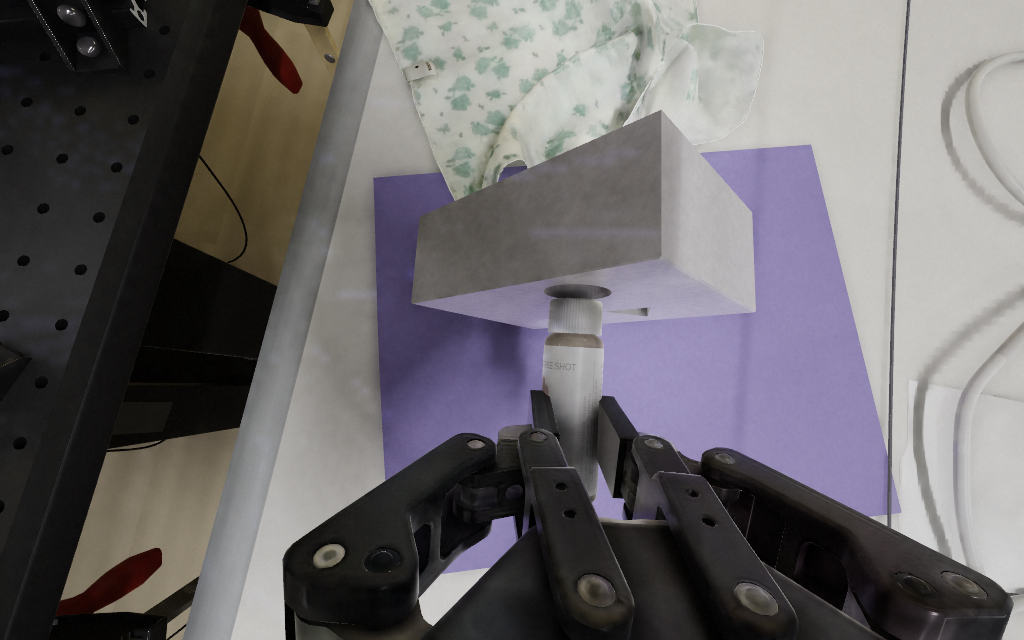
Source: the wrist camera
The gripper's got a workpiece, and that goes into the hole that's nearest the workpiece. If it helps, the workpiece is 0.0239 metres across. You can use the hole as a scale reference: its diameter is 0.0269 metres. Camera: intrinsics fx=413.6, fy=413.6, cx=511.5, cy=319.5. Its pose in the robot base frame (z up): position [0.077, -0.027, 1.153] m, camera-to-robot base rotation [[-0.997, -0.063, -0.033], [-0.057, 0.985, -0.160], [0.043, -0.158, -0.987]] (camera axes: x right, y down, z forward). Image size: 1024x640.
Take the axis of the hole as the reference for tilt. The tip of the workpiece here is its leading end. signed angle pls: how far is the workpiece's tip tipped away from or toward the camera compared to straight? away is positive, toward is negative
-6.0°
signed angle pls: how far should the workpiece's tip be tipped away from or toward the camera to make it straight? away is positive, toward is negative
+6.0°
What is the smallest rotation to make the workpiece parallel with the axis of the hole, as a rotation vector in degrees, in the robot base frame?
[6, 0, 0]
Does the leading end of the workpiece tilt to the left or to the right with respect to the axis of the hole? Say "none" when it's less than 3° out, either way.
none
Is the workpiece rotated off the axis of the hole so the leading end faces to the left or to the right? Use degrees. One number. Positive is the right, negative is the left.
0.9
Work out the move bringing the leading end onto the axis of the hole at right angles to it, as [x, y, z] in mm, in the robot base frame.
[0.2, 0.0, 2.7]
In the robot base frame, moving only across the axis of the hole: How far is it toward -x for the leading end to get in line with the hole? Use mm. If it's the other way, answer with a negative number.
-0.2
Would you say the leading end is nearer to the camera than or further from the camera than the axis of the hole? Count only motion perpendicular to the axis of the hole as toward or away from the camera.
further
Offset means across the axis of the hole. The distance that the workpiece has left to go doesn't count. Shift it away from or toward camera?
Toward
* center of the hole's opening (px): (577, 292)
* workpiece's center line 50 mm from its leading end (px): (569, 425)
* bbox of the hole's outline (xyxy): [543, 284, 611, 299]
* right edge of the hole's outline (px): (611, 293)
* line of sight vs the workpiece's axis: 83.8°
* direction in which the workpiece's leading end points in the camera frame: [0.06, -1.00, 0.05]
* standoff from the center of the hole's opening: 2.7 mm
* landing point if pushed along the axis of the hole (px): (576, 294)
